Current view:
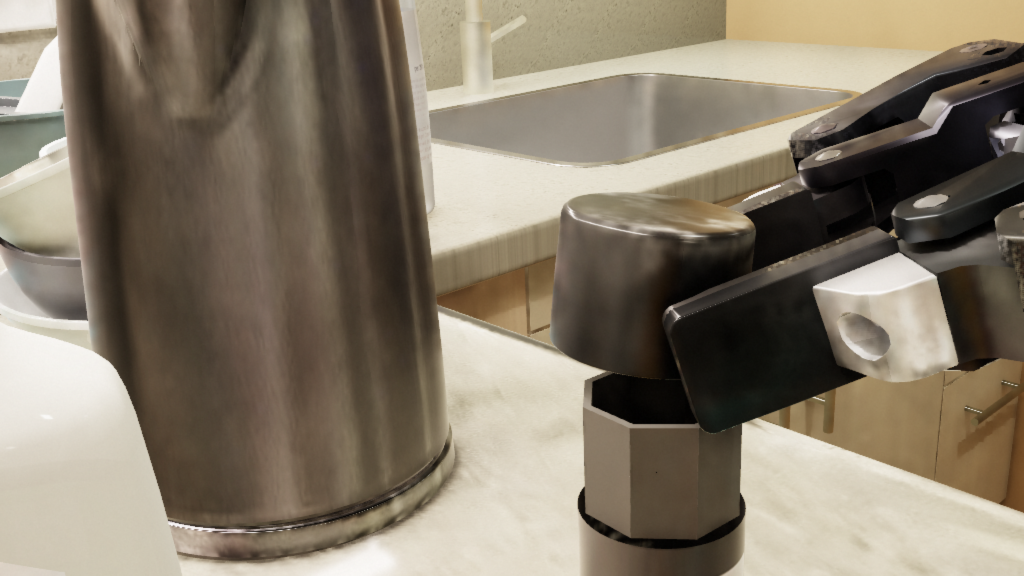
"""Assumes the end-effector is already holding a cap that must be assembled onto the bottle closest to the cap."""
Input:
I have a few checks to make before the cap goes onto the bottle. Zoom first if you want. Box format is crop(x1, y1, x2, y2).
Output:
crop(470, 110, 820, 460)
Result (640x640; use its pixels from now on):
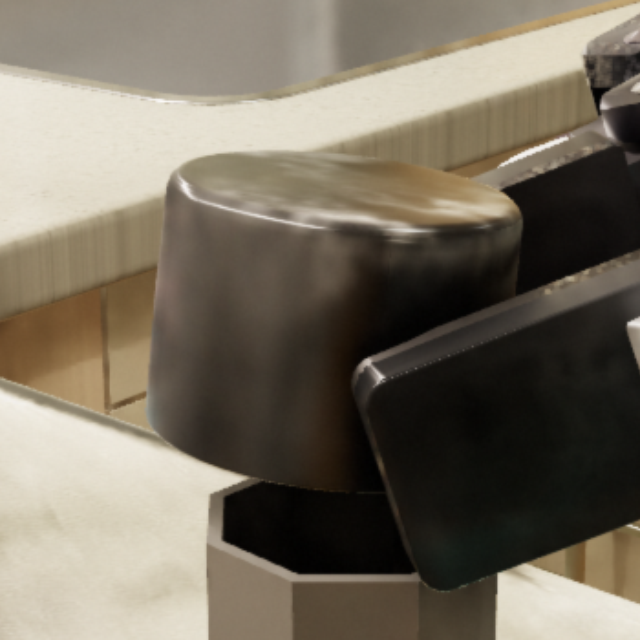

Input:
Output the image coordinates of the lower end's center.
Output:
[318, 431]

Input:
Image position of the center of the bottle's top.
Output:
[349, 517]

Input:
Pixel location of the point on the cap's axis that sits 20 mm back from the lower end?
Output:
[342, 230]

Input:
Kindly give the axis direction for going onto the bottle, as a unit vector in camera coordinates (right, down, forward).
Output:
[0.04, 0.94, 0.33]

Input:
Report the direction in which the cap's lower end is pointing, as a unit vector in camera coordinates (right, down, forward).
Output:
[-0.08, 0.95, 0.29]

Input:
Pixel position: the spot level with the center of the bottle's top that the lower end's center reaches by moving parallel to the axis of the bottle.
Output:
[318, 490]

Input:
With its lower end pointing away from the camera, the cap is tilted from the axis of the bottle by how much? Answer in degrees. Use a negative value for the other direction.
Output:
-3

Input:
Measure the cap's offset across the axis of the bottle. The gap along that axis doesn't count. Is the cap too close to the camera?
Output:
No.

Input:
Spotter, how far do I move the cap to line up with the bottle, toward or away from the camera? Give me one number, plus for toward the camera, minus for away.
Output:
+6 mm

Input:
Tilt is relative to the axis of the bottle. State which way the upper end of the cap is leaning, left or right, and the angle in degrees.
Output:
Right, 7 degrees

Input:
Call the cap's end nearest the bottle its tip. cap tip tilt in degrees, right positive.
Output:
-7

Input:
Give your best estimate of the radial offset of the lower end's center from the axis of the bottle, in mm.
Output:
7 mm
